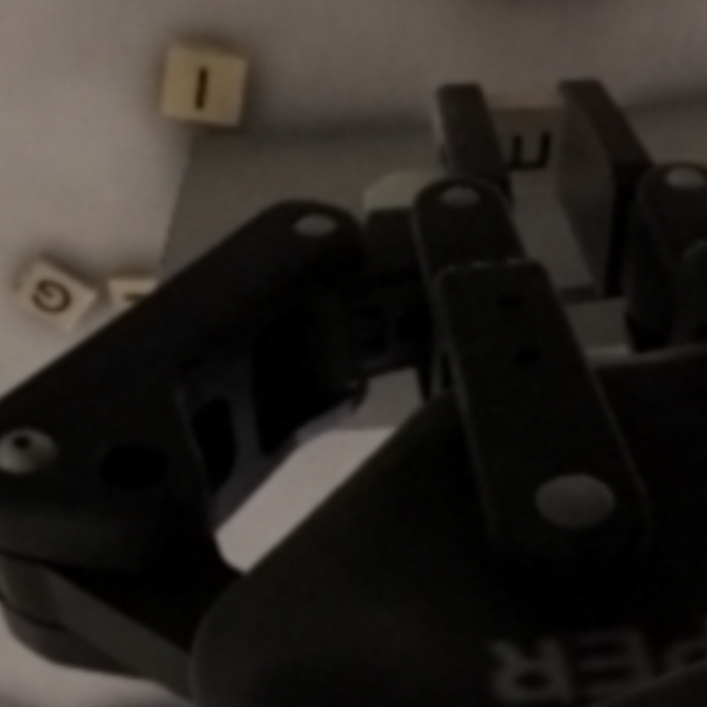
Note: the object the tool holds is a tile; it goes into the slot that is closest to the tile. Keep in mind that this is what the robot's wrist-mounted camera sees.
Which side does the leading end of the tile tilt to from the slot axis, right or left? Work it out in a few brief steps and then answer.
Leading end at [510, 187]
10 mm back along its center line: [514, 144]
If it were straight, that would be at [510, 139]
The difference has a component of 4.3 px right
At about 5.79 px/mm, that's 4.3 / 5.79 = 0.7 mm
Its back end leans asin(0.7 / 10) = 4° that way, so its leading end points left
Final answer: left

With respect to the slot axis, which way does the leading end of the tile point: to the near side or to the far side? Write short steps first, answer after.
Leading end at [510, 187]
10 mm back along its center line: [514, 144]
If it were straight, that would be at [510, 139]
The difference has a component of 4.2 px to the near side
At about 2.87 px/mm, that's 4.2 / 2.87 = 1.5 mm
Its back end leans asin(1.5 / 10) = 9° that way, so its leading end points to the far side
Final answer: far side

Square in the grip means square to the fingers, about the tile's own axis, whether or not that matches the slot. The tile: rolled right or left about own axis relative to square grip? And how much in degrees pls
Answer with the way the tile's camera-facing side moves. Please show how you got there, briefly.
Across its leading end, its midline runs from [456, 190] to [563, 184]
Square in the fingers, that would run from [456, 190] to [563, 184]
So it's rolled about 0°
Final answer: 0°

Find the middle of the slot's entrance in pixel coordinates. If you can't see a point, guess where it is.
[568, 295]

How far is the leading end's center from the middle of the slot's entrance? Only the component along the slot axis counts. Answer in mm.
24.5 mm

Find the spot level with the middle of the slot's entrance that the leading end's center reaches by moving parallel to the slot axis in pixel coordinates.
[508, 295]

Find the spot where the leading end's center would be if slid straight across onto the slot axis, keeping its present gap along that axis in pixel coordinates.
[574, 188]

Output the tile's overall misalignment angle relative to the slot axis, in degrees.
9
